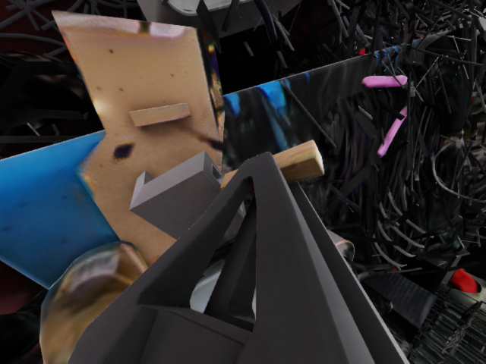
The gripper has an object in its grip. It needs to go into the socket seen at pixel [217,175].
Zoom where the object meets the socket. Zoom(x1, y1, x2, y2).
zoom(170, 130, 280, 240)
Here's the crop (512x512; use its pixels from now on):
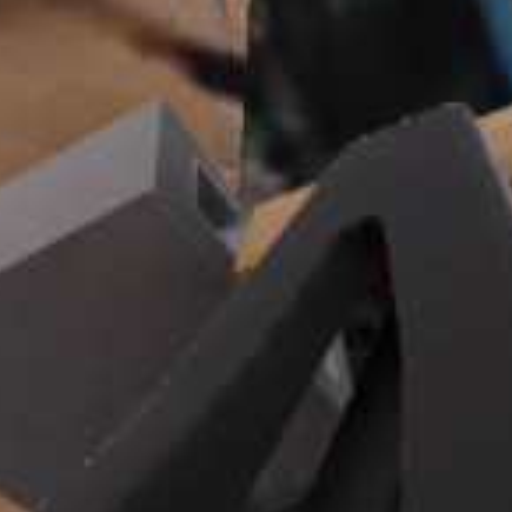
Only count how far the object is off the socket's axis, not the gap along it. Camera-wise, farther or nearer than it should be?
Nearer
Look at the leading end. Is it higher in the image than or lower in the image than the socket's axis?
Lower
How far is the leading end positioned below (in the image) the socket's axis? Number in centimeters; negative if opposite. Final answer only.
+0.86
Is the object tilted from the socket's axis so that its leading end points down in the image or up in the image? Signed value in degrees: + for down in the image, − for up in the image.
-5
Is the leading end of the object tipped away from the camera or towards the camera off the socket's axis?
Away
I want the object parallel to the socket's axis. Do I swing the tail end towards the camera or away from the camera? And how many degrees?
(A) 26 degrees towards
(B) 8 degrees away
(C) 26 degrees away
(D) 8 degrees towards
C
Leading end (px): [273, 262]
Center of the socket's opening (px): [221, 213]
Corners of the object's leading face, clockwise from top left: [253, 205], [309, 255], [292, 320], [230, 271]
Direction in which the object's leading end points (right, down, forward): [-0.78, 0.25, 0.58]
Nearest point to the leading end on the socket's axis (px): [257, 194]
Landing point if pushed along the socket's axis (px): [233, 283]
